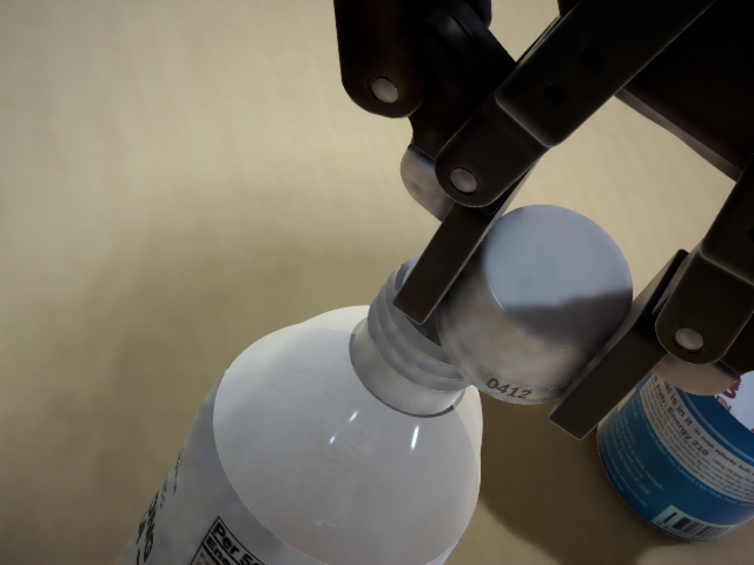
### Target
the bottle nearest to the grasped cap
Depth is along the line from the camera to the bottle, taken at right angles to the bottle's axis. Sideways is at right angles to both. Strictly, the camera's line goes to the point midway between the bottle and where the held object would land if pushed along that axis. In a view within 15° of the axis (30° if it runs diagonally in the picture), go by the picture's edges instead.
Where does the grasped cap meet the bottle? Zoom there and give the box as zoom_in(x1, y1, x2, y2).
zoom_in(310, 205, 670, 565)
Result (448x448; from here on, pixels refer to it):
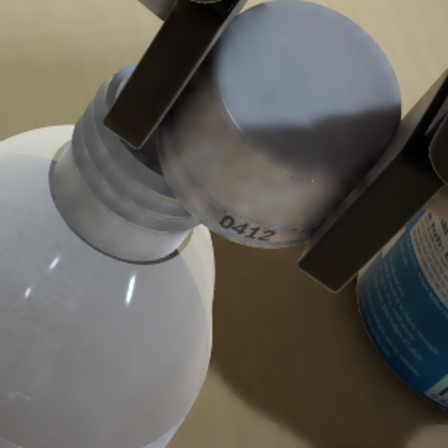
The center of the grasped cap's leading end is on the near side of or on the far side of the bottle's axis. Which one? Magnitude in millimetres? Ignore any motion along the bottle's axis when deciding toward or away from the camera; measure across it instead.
near side, 0.2 mm
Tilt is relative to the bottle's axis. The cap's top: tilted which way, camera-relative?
Toward the camera.
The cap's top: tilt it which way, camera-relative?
Away from the camera.
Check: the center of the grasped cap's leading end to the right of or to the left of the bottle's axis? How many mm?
right, 12.6 mm
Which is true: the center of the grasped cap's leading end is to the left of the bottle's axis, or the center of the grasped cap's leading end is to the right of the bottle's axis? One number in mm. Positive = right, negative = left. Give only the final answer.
+12.6
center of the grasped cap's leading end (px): (254, 152)
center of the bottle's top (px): (177, 122)
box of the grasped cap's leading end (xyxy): [156, 61, 350, 249]
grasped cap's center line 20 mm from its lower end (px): (301, 94)
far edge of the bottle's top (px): (209, 82)
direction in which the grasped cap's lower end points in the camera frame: [-0.25, 0.46, 0.85]
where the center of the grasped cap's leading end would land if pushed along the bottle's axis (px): (239, 171)
